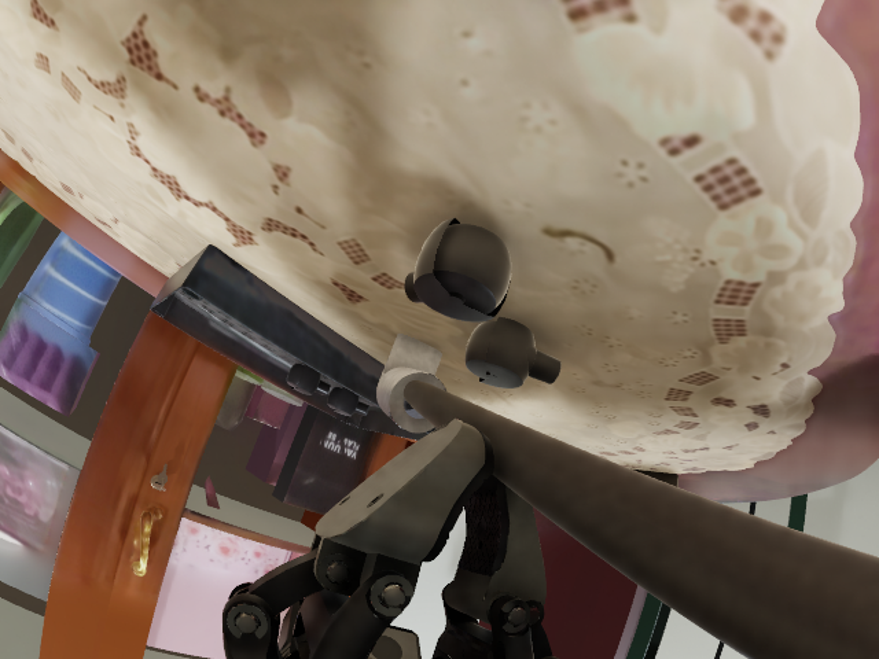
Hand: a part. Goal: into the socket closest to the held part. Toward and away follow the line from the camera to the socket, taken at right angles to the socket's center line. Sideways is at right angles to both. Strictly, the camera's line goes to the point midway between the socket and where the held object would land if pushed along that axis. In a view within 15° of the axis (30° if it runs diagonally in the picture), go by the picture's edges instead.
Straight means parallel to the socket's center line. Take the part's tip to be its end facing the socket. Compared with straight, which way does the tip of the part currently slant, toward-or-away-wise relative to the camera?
Away from the camera

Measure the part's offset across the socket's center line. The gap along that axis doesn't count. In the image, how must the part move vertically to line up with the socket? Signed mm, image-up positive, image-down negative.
-4 mm

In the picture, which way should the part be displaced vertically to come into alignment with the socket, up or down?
Down

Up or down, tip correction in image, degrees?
Down 1.6°

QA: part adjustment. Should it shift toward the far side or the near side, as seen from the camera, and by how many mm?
Far side, 6 mm

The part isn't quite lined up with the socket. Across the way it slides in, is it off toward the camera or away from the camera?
toward

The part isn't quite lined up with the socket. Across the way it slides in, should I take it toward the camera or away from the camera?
away
